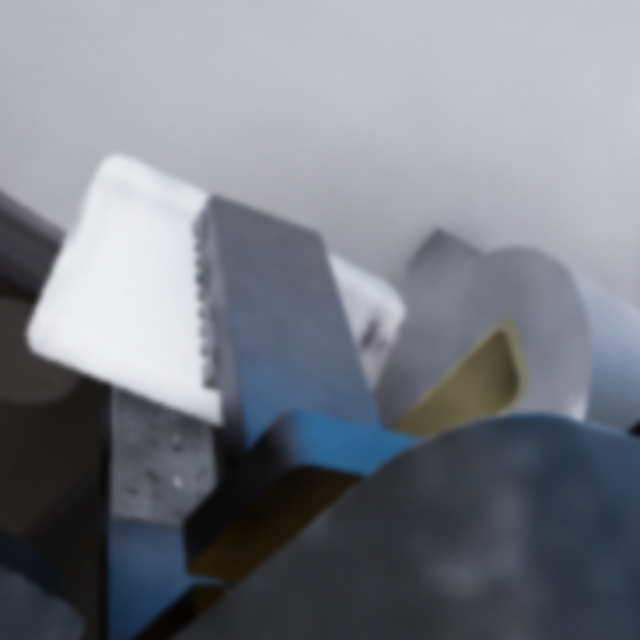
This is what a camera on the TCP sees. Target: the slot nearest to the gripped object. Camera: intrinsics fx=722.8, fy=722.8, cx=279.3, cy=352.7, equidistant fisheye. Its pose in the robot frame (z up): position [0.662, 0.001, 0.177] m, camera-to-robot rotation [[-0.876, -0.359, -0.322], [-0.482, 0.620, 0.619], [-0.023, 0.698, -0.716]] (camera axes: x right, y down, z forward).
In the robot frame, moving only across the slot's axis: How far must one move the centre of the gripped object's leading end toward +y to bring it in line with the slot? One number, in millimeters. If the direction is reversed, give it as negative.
-1.3
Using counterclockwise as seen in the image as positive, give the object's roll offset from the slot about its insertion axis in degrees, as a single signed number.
25.5
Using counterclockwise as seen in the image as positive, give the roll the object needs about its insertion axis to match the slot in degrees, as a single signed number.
-25.5
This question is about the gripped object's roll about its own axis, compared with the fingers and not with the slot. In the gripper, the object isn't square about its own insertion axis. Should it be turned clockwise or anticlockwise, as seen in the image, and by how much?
clockwise, 25.3°
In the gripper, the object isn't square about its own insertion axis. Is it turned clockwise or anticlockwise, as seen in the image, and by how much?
anticlockwise, 25.3°
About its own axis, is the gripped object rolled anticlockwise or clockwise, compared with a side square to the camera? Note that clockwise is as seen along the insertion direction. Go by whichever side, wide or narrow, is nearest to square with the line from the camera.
Clockwise
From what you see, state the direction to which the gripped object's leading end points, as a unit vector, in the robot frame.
[-1.00, 0.01, 0.01]
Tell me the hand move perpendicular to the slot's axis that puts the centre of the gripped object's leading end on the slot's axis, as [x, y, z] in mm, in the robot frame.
[0.0, -1.3, 1.9]
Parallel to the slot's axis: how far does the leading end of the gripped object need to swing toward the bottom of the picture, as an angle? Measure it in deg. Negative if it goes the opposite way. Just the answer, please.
-1.1
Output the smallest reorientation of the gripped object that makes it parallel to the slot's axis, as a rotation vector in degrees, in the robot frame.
[0, -1, 1]
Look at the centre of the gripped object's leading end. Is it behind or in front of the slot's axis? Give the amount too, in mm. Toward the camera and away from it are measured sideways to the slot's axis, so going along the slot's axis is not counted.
Behind, 2.3 mm
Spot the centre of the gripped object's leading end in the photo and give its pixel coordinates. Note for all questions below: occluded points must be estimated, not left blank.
(357, 373)
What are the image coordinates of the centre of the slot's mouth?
(451, 413)
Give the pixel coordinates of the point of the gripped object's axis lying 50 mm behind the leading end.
(150, 282)
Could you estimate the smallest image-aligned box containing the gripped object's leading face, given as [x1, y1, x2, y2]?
[307, 285, 414, 463]
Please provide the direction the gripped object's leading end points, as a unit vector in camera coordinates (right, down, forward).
[0.87, 0.38, 0.32]
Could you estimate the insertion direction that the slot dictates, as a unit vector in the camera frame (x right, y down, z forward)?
[0.88, 0.36, 0.32]
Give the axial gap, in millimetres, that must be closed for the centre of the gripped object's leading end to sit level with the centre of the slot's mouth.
25.7 mm
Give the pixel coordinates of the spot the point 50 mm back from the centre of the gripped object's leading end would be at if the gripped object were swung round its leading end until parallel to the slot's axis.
(149, 286)
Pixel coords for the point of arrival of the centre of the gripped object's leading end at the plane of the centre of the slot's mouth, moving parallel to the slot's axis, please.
(446, 410)
